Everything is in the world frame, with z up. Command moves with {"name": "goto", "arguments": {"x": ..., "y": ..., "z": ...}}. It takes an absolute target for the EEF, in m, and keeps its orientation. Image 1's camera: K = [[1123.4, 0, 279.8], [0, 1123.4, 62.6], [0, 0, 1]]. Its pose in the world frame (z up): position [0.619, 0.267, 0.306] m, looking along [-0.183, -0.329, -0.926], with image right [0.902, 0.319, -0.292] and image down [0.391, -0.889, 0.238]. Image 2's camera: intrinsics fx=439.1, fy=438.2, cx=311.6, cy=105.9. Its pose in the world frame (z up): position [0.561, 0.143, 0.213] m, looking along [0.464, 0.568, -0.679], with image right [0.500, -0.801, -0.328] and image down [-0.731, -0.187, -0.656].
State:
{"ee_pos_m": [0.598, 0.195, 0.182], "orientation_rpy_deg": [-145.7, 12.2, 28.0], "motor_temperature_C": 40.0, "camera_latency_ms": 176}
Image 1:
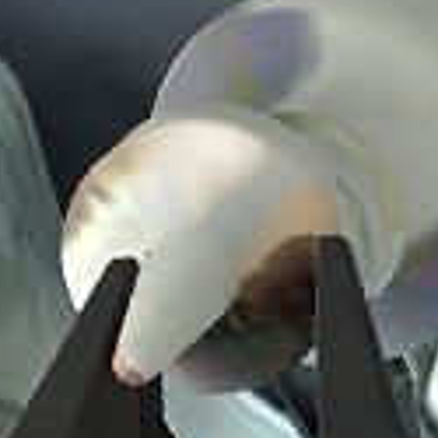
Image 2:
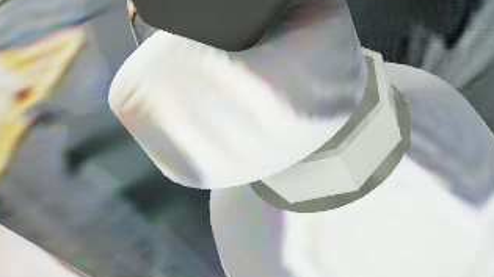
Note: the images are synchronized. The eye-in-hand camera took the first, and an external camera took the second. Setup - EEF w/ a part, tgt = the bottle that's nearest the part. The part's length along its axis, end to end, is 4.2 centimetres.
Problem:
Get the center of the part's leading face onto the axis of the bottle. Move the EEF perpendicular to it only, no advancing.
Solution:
{"name": "goto", "arguments": {"x": 0.605, "y": 0.193, "z": 0.182}}
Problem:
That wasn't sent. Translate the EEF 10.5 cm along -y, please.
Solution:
{"name": "goto", "arguments": {"x": 0.598, "y": 0.090, "z": 0.182}}
